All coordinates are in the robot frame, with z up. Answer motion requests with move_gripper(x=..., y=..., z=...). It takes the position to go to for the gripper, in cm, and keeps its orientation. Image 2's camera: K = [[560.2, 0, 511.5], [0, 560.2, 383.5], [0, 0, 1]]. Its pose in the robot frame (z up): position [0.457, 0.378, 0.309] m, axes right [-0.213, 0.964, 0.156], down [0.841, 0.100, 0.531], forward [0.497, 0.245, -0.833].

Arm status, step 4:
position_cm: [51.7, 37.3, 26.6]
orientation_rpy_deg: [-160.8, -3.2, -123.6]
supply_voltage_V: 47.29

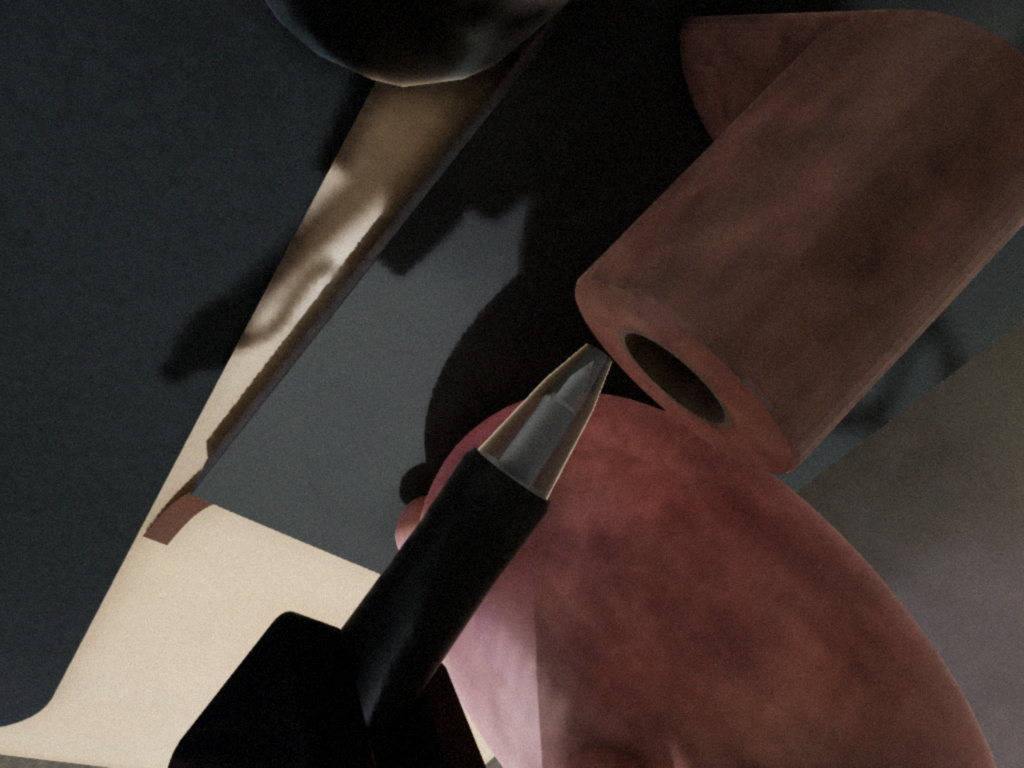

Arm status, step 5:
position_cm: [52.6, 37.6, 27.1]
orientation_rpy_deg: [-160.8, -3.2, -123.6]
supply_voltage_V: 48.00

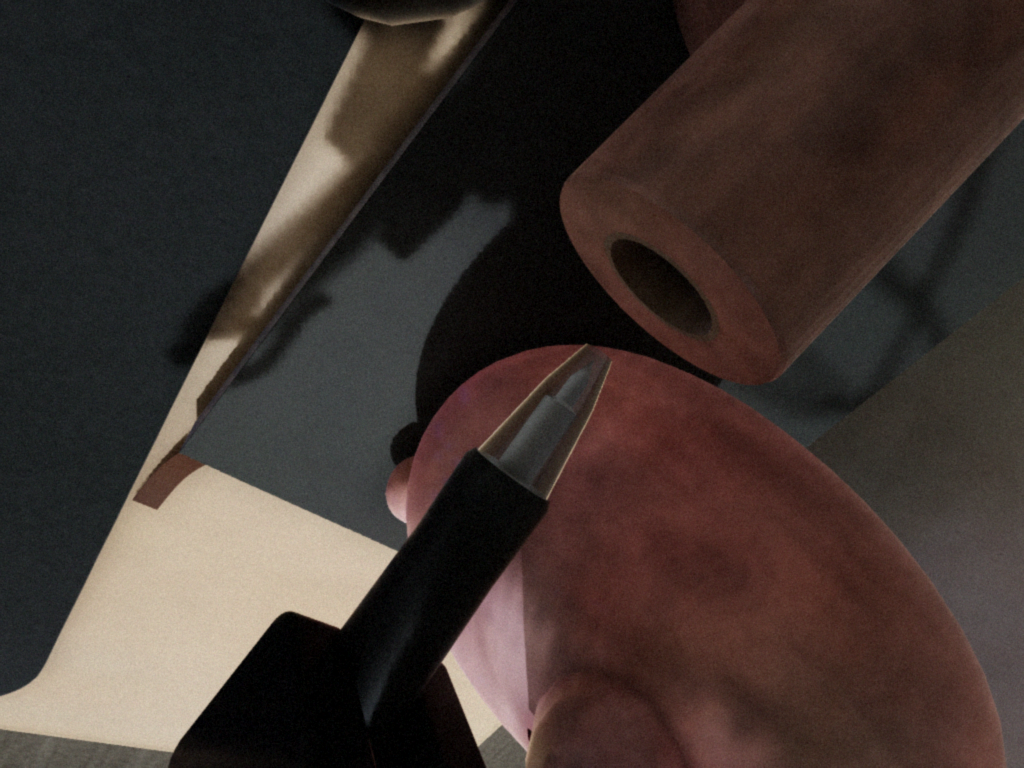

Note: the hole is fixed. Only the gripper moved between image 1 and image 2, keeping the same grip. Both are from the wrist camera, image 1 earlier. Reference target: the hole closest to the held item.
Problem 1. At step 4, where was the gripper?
[51.7, 37.3, 26.6]
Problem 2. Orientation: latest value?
[-160.8, -3.2, -123.6]
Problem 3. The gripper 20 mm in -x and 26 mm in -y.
move_gripper(x=50.6, y=35.0, z=27.1)
